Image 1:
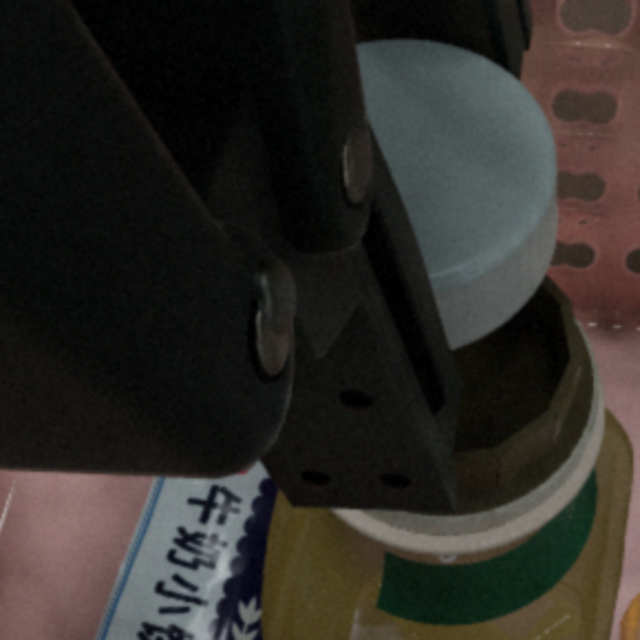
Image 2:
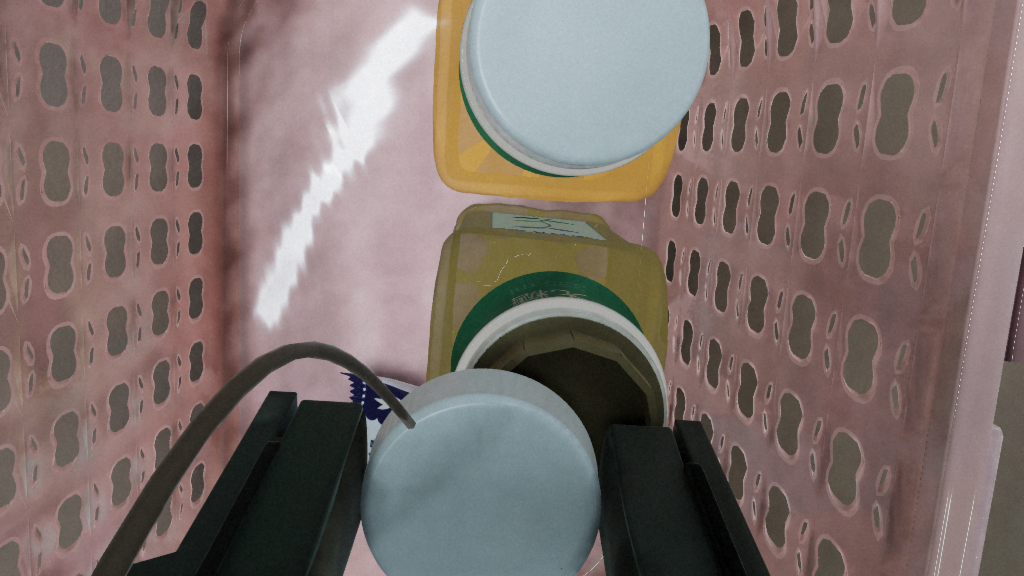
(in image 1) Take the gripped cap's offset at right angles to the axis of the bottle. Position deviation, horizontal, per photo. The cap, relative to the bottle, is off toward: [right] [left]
Left
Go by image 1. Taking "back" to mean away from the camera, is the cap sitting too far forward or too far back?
too far back
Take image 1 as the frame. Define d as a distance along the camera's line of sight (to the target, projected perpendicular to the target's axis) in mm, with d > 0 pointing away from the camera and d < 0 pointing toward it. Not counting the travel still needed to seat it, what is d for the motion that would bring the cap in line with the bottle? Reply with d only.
-15.3
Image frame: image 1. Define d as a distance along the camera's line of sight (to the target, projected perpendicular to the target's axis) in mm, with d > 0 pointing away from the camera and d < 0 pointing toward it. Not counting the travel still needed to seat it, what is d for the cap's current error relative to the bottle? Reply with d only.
15.3
